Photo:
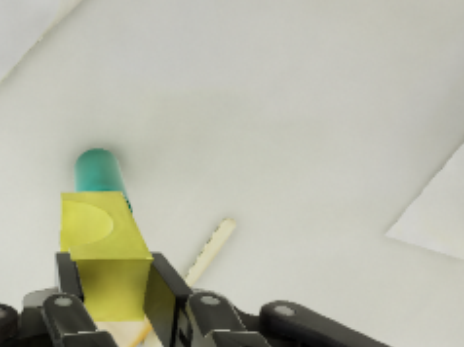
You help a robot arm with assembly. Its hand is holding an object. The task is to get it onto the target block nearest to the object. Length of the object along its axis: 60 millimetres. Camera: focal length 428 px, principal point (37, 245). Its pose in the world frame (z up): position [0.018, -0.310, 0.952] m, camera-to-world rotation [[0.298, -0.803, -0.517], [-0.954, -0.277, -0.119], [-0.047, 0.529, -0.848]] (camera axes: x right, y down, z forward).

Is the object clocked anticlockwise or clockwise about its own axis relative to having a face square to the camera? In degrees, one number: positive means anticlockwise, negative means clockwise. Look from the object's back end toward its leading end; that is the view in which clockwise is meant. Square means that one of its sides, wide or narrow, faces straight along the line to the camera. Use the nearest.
-17

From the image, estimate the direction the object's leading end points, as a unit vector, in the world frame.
[-0.04, 0.06, -1.00]

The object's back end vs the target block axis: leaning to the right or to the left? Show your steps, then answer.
Leading end at (89, 218)
50 mm back along its center line: (105, 276)
If it were straight, that would be at (96, 278)
The difference has a component of 9.0 px to the right
At about 2.56 px/mm, that's 9.0 / 2.56 = 3.5 mm
Its back end leans asin(3.5 / 50) = 4° that way, so its leading end points to the left
=> Right

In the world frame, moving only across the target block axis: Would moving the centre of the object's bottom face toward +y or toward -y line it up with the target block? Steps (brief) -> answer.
Move to the right ≈ 7.2 mm, along [0.48, -0.88, 0.00]
Move away from the viewer ≈ 1.1 mm, along [-0.88, -0.48, 0.00]
y: 7.2 × -0.88 + 1.1 × -0.48 = -6.9 mm
=> -y

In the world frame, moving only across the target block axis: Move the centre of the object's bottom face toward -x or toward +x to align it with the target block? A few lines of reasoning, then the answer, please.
Move to the right ≈ 7.2 mm, along [0.48, -0.88, 0.00]
Move away from the viewer ≈ 1.1 mm, along [-0.88, -0.48, 0.00]
x: 7.2 × 0.48 + 1.1 × -0.88 = 2.5 mm
=> +x

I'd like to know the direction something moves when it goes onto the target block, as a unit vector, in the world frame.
[0.00, 0.00, -1.00]
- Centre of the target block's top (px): (103, 216)
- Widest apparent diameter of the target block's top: 58 px
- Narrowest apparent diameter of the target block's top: 50 px
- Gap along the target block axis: 2.3 mm
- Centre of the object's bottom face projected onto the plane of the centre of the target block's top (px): (89, 216)
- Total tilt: 4 degrees
